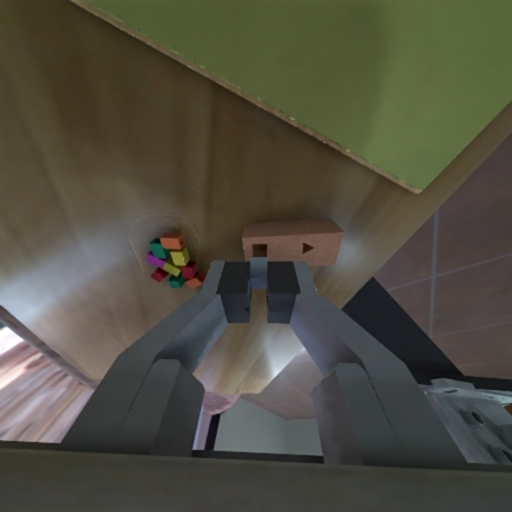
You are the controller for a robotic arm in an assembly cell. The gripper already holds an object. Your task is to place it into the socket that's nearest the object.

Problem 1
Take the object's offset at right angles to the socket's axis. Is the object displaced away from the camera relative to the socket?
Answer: No
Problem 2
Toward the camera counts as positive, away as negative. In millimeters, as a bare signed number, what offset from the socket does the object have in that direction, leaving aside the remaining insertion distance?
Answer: 2.5
